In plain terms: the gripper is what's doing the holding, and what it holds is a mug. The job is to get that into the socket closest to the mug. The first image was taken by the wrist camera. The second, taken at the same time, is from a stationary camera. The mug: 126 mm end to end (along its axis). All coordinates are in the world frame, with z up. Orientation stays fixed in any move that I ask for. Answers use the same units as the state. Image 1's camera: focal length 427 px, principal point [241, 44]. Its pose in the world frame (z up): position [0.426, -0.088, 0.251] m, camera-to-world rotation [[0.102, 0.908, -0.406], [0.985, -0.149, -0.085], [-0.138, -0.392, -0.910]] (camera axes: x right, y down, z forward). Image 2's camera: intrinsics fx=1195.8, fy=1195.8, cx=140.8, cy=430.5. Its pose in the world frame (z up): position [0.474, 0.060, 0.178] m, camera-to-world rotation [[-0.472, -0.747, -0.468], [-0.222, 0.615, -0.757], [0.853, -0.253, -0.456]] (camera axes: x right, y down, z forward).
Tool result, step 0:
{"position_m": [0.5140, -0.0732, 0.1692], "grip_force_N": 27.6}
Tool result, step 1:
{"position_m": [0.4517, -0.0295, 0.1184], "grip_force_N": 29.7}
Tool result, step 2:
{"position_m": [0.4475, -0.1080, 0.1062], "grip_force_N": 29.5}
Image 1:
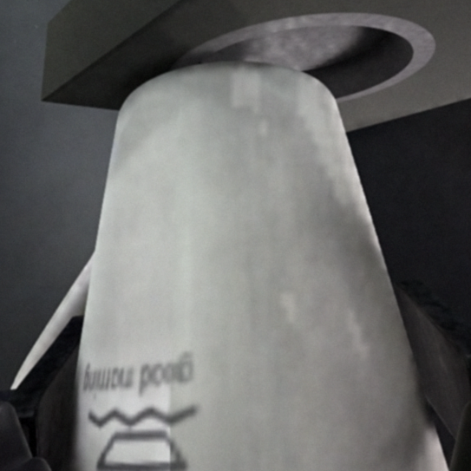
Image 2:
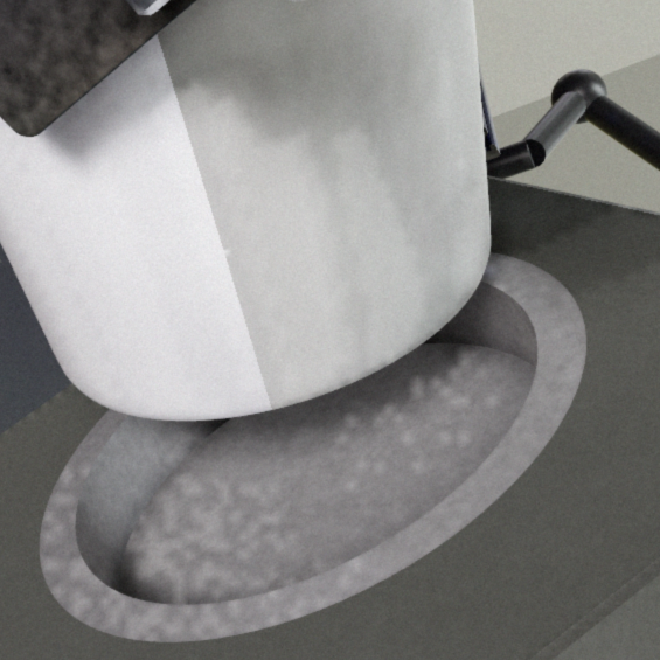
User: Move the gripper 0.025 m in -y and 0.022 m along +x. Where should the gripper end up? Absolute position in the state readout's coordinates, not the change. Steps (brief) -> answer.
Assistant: Now at [0.4475, -0.1080, 0.1062]
Move by [0.0220, -0.0250, 0.0000]
x: 0.4475 + 0.0220 = 0.4695
y: -0.1080 - 0.0250 = -0.1330
z: 0.1062 + 0.0000 = 0.1062
Final answer: [0.4695, -0.1330, 0.1062]

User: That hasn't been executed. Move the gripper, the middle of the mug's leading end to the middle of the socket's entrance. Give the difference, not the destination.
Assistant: [-0.0093, 0.0249, 0.0033]

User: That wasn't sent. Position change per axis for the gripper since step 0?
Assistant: [-0.0665, -0.0348, -0.0630]
